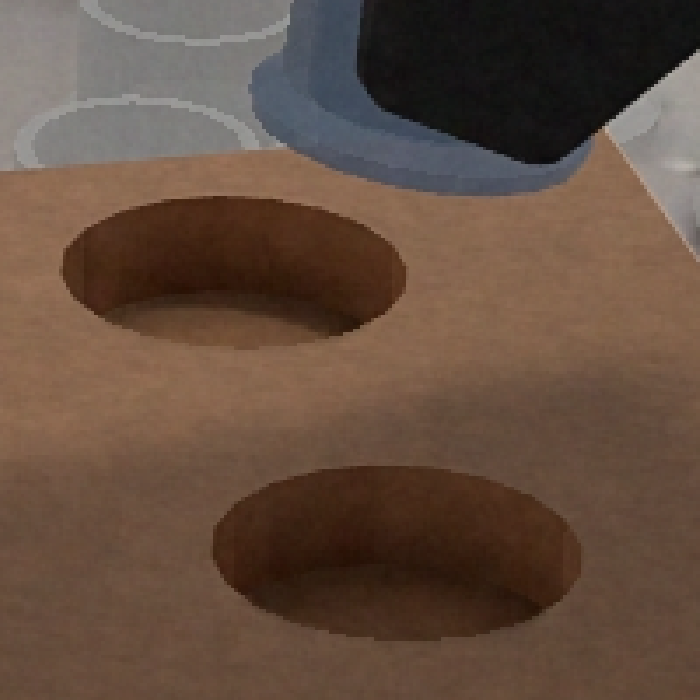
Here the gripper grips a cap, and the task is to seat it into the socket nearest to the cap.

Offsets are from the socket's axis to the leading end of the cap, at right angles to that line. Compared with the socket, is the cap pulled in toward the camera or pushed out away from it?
Pushed out

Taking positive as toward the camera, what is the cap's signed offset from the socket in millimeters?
-1.7 mm

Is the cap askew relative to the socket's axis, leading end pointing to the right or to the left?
left

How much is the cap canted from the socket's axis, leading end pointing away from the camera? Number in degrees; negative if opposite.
-4
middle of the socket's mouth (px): (397, 550)
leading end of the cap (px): (418, 129)
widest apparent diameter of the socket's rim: 370 px
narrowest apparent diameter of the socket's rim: 174 px
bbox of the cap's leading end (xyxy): [247, 62, 589, 199]
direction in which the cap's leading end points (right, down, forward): [-0.17, 0.89, 0.42]
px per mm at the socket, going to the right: 14.9
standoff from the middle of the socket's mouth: 0.0303 m
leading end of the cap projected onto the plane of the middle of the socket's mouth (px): (401, 538)
